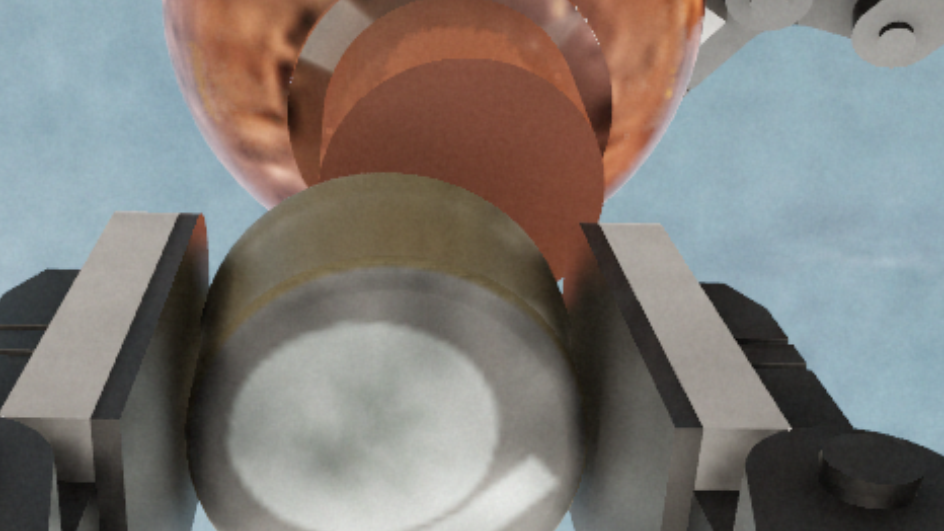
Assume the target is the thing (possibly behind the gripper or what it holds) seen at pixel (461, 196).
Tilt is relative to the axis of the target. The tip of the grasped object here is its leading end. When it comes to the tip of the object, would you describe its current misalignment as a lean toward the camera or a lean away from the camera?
Away

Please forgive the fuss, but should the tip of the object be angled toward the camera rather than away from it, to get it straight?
Yes

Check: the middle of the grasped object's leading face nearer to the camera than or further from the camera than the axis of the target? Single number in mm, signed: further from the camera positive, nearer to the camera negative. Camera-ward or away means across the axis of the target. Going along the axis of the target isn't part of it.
+8.5

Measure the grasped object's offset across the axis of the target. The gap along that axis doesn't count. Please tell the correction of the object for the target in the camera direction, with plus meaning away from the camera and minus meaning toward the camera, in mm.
-8.5 mm

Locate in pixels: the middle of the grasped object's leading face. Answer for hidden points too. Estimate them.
(384, 347)

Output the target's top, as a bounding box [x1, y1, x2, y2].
[316, 56, 605, 319]

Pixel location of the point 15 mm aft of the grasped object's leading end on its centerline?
(388, 434)

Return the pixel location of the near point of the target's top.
(452, 56)

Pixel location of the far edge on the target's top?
(470, 319)

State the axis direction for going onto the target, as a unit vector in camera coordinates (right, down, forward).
[-0.04, -0.54, 0.84]

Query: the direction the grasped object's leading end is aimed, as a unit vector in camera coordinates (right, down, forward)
[-0.04, -0.43, 0.90]

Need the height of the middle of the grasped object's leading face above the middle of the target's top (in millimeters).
10.0 mm

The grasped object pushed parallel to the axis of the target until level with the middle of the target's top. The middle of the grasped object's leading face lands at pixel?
(382, 288)

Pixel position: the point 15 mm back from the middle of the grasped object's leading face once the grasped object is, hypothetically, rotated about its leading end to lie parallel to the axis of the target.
(388, 456)

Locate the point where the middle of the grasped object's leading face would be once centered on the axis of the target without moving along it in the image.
(470, 250)
